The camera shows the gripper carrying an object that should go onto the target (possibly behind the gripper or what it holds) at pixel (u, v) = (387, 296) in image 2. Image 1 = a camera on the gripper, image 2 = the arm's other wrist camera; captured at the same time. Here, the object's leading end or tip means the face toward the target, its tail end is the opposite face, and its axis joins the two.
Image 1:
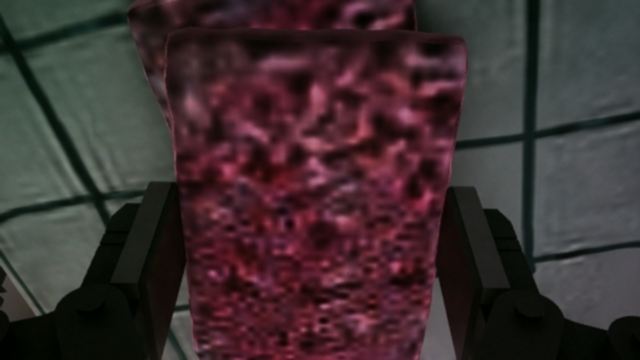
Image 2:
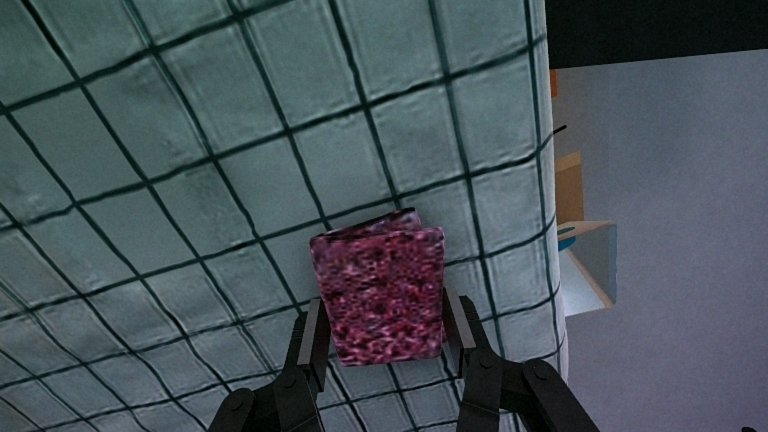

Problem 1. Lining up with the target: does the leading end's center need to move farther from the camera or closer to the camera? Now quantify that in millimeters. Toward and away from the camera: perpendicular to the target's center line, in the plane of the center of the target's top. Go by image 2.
farther, 6 mm
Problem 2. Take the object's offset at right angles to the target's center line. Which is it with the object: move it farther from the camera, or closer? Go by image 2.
Move it farther from the camera, 6 mm.
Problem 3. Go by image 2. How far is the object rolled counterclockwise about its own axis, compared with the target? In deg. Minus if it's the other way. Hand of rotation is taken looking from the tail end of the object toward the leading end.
-12
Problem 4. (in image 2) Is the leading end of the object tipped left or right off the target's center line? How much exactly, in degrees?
left, 1 degree
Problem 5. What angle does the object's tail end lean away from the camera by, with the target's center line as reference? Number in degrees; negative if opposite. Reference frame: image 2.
+8
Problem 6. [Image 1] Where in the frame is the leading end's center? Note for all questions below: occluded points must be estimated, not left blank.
(311, 215)
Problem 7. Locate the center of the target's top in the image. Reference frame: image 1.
(306, 162)
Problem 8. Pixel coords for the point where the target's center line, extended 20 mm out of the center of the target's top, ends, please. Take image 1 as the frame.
(306, 219)
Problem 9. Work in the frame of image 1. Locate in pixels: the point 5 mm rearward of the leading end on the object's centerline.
(311, 228)
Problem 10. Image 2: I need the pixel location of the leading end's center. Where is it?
(384, 302)
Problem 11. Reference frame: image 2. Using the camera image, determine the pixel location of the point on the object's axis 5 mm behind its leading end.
(385, 310)
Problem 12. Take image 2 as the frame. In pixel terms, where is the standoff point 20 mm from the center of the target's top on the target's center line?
(388, 322)
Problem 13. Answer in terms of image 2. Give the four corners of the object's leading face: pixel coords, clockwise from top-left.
(307, 236), (443, 222), (440, 351), (341, 361)
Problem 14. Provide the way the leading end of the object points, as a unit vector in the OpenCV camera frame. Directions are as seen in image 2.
[-0.05, -0.52, 0.85]
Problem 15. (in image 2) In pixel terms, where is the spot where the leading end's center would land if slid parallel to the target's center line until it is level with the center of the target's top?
(384, 288)
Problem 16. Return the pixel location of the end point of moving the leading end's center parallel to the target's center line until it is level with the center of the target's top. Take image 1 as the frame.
(311, 181)
